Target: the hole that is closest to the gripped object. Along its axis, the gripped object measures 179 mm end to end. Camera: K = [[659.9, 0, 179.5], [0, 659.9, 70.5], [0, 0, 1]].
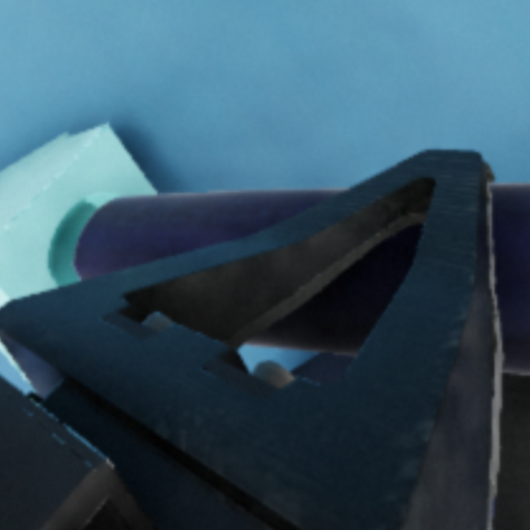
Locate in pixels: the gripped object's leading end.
[119, 260]
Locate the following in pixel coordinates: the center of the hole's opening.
[107, 261]
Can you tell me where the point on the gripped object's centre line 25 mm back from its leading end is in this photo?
[190, 263]
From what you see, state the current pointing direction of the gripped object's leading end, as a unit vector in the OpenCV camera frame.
[-0.75, 0.16, 0.64]
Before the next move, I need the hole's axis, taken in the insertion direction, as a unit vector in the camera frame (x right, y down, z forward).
[-0.68, 0.27, 0.68]
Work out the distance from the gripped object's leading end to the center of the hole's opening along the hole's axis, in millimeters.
5.8 mm
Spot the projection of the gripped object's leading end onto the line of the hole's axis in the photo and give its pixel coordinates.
[120, 260]
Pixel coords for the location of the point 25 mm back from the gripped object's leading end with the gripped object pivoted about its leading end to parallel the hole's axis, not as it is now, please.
[183, 253]
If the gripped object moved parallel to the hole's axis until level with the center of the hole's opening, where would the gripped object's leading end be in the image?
[106, 261]
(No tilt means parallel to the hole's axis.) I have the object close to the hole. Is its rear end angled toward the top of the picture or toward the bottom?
Bottom
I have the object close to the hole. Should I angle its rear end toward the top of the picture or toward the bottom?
Top
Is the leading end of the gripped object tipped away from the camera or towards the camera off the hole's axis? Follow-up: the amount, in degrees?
Towards, 5.0°
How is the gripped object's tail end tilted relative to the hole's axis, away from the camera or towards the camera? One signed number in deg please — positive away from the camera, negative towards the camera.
5.0
